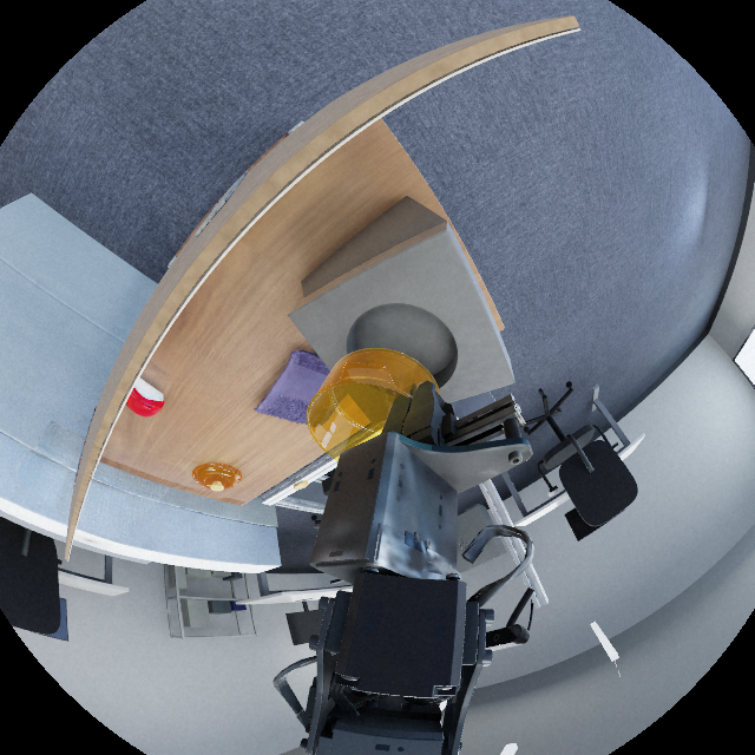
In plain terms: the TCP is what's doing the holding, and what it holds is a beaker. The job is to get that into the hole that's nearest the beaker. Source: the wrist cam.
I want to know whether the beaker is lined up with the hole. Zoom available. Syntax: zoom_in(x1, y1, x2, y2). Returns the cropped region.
zoom_in(280, 280, 490, 490)
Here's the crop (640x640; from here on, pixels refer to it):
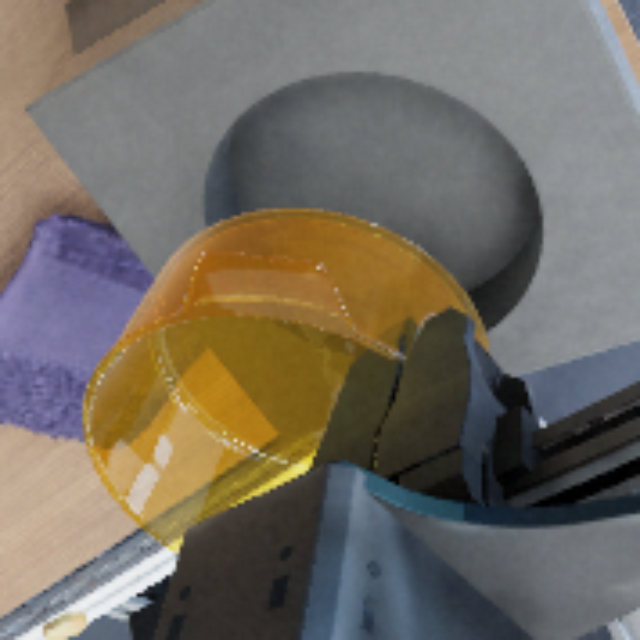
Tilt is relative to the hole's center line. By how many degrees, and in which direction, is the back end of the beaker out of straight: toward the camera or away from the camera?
2°, toward the camera
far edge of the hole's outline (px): [333, 351]
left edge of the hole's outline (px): [204, 183]
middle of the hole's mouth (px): [369, 230]
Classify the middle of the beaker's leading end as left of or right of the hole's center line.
left
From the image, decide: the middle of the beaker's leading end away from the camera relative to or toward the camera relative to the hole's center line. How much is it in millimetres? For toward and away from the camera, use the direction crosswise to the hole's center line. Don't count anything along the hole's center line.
away, 18 mm
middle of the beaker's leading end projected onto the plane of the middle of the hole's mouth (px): [337, 282]
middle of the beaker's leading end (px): [316, 353]
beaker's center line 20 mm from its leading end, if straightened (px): [297, 414]
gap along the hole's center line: 27 mm
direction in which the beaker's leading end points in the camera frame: [0.21, -0.59, 0.78]
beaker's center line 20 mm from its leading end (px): [298, 412]
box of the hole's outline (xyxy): [204, 72, 542, 358]
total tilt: 2 degrees
